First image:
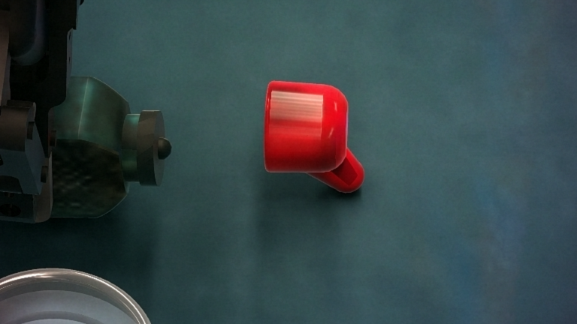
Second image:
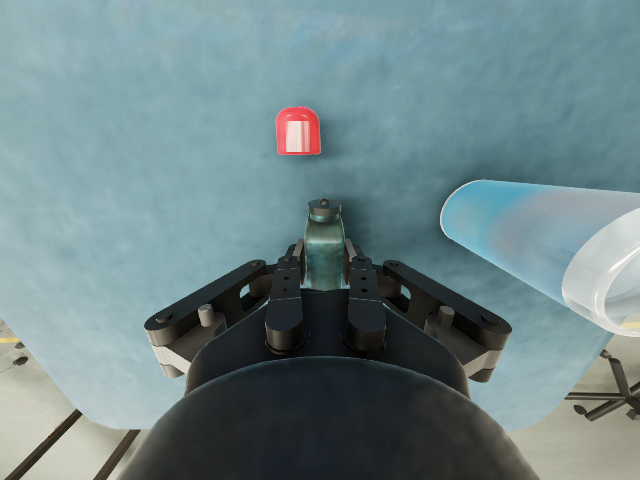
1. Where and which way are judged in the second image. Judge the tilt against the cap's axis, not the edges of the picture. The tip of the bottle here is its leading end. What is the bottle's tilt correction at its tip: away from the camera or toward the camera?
The tip needs 3° away from the camera.
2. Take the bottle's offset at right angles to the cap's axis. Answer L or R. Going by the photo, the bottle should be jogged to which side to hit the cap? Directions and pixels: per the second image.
L
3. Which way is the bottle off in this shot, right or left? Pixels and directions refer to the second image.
It's off to the right.
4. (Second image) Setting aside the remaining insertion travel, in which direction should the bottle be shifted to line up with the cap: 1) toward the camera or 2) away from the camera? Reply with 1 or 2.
2
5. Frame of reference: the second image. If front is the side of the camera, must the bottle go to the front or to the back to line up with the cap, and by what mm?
To the back, 9 mm.
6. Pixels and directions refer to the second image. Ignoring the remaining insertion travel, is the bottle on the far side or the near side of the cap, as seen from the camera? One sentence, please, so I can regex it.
It is on the near side.
